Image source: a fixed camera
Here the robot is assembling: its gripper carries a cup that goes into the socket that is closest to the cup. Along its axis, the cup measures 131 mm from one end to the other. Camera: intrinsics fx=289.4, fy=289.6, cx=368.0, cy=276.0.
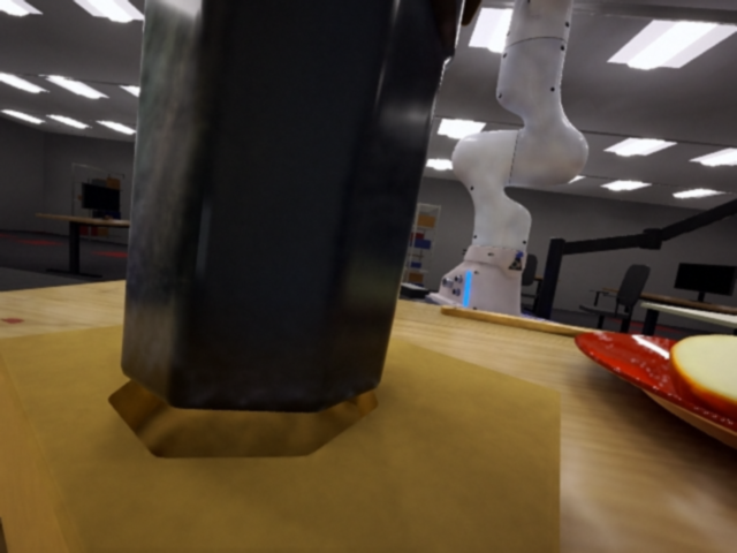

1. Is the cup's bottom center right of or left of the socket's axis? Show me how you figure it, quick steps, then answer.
Bottom at (267, 368), socket at (263, 377)
Gap along the axis ≈ 4.3 mm
Pushed straight in, it lands at (265, 385)
Its miss has a component of 3.0 px right
Scale that way ≈ 4.27 px/mm
Offset = 3.0 / 4.27 = 0.7 mm
Answer: right

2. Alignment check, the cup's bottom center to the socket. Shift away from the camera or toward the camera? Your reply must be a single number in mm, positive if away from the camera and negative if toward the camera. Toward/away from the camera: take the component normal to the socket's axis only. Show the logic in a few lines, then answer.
Bottom at (267, 368), socket at (263, 377)
Gap along the axis ≈ 4.3 mm
Pushed straight in, it lands at (265, 385)
Its miss has a component of 7.6 px toward the camera
Scale that way ≈ 1.93 px/mm
Offset = 7.6 / 1.93 = 3.9 mm
Answer: 3.9

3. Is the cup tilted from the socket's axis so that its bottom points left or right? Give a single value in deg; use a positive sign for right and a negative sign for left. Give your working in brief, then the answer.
Bottom at (267, 368)
50 mm back along its center line: (296, 165)
If it were straight, that would be at (290, 154)
The difference has a component of 7.6 px right
At about 4.45 px/mm, that's 7.6 / 4.45 = 1.7 mm
Its top leans asin(1.7 / 50) = 2° that way, so its bottom points left
Answer: -2

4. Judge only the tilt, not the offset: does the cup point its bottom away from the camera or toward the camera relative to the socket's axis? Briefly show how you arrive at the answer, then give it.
If it were straight, the cup would be seen about 66° from end-on
It's seen about 74° from end-on
Its top leans 74 - 66 = 8° away from the camera, so its bottom points toward the camera
Answer: toward
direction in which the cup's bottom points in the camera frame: [-0.13, 0.99, -0.05]
